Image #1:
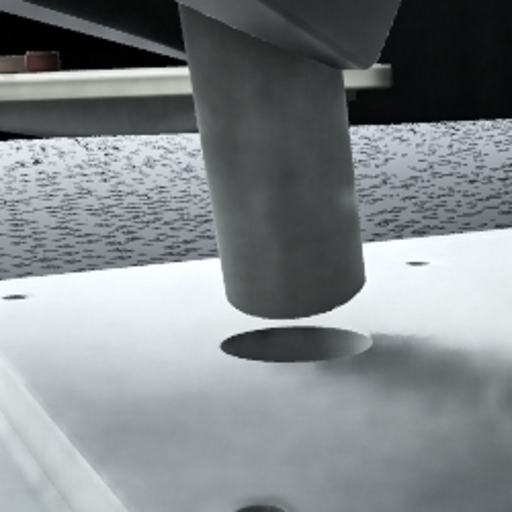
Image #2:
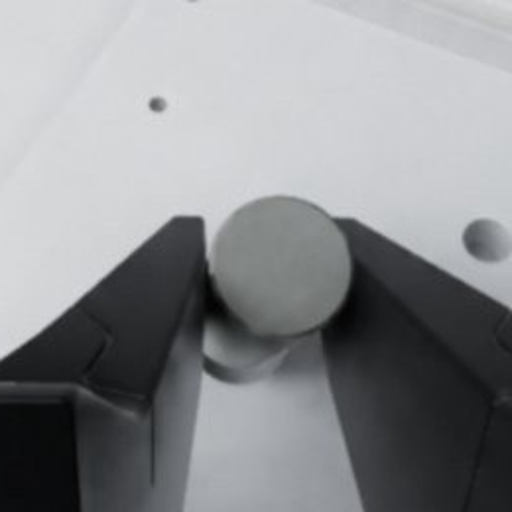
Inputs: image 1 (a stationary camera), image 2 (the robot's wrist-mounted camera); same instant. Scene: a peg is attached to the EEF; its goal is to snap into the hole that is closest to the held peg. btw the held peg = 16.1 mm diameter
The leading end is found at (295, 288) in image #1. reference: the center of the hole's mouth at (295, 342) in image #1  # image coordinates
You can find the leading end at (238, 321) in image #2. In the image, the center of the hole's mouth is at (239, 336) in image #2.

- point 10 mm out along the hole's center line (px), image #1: (293, 256)
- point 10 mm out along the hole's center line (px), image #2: (240, 315)
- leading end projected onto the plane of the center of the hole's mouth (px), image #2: (238, 334)
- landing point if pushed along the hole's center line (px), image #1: (297, 341)
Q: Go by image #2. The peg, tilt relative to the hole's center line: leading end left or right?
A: left
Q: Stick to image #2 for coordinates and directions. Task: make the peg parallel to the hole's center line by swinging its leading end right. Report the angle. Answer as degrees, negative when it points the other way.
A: +5
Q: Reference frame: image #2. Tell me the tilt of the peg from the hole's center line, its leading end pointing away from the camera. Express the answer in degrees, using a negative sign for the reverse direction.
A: +15
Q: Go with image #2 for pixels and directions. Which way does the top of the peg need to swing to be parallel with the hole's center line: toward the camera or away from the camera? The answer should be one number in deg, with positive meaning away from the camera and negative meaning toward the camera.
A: +15
